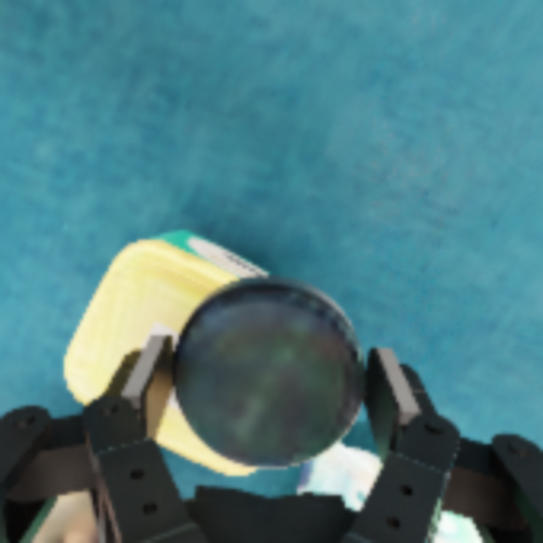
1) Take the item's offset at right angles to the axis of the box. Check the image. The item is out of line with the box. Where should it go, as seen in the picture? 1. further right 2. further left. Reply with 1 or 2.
2
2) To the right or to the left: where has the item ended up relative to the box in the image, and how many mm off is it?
To the right, 25.9 mm
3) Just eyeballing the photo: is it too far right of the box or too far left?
It's too far right.
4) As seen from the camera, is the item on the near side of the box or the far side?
near
